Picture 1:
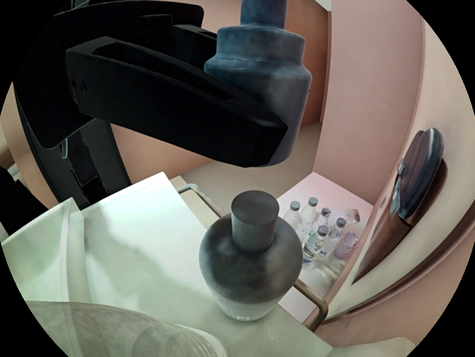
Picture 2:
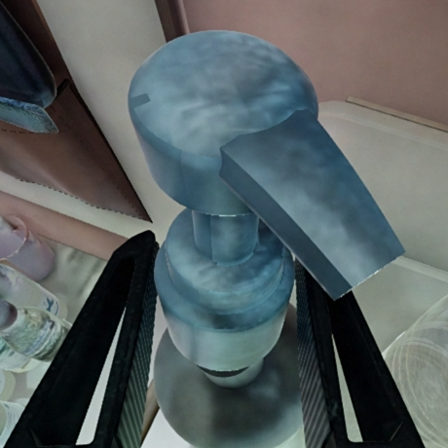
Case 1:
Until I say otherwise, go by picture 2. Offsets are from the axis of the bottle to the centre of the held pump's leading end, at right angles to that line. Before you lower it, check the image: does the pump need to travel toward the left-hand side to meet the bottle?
Yes
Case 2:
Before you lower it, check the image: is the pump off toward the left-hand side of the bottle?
No
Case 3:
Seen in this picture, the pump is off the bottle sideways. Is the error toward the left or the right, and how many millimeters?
Toward the right, 4.6 mm
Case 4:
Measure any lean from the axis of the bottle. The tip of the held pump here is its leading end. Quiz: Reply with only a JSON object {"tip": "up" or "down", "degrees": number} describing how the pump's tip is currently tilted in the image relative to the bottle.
{"tip": "down", "degrees": 8}
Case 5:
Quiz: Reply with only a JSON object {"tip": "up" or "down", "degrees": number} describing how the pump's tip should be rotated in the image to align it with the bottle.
{"tip": "up", "degrees": 8}
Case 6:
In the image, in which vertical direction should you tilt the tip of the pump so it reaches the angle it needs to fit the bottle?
Up
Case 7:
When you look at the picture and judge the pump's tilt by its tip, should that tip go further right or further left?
The tip should go further right.
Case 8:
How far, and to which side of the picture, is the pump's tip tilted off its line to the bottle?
6° to the left
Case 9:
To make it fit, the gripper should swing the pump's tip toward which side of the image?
Right
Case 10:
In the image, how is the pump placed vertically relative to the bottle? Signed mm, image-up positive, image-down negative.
-1.5 mm
